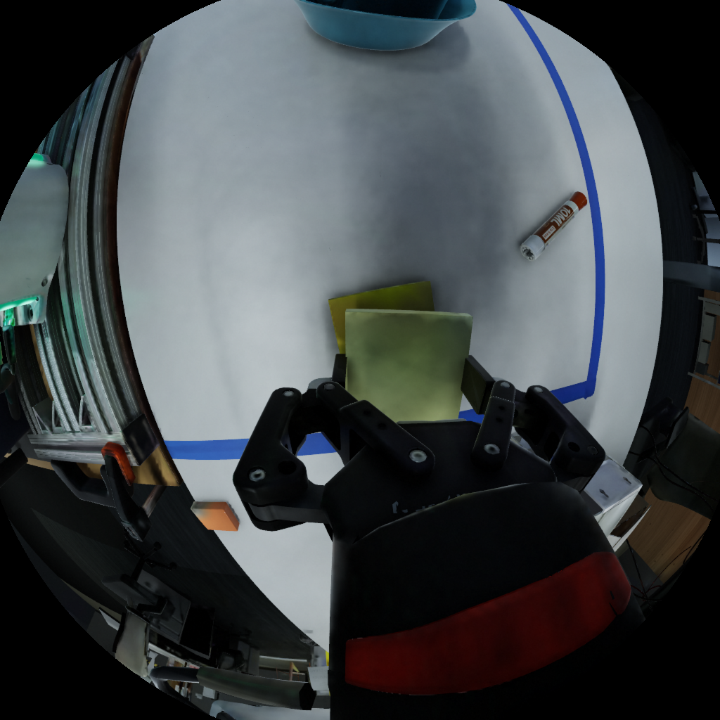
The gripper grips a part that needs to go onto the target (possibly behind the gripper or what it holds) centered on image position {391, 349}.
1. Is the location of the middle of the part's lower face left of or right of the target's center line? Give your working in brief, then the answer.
Leading end at [406, 368], target at [391, 349]
Gap along the axis ≈ 31.4 mm
Pushed straight on, it lands at [395, 355]
Its miss has a component of 4.2 px right
Scale that way ≈ 1.29 px/mm
Offset = 4.2 / 1.29 = 3.3 mm
=> right
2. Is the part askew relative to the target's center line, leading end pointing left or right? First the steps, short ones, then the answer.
Leading end at [406, 368]
10 mm back along its center line: [408, 374]
If it were straight, that would be at [410, 373]
The difference has a component of 1.5 px left
At about 1.56 px/mm, that's 1.5 / 1.56 = 1.0 mm
Its tail end leans asin(1.0 / 10) = 6° that way, so its leading end points right
=> right
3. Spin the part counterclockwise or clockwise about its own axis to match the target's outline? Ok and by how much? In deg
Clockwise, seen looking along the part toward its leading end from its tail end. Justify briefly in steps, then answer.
Across its leading end, its midline runs from [346, 368] to [461, 369]
Matched to the target, that would run from [347, 379] to [462, 358]
So it's rolled about 12° clockwise
=> 12 degrees counterclockwise
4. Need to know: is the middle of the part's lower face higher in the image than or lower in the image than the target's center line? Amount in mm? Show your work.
Leading end at [406, 368], target at [391, 349]
Gap along the axis ≈ 31.4 mm
Pushed straight on, it lands at [395, 355]
Its miss has a component of 6.5 px down in the image
Scale that way ≈ 1.28 px/mm
Offset = 6.5 / 1.28 = 5.1 mm
=> 5.1 mm lower
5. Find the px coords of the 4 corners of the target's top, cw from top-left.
[327, 299], [430, 280], [443, 391], [353, 413]
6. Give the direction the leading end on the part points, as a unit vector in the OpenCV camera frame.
[-0.01, -0.34, 0.94]
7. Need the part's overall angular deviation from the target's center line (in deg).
6
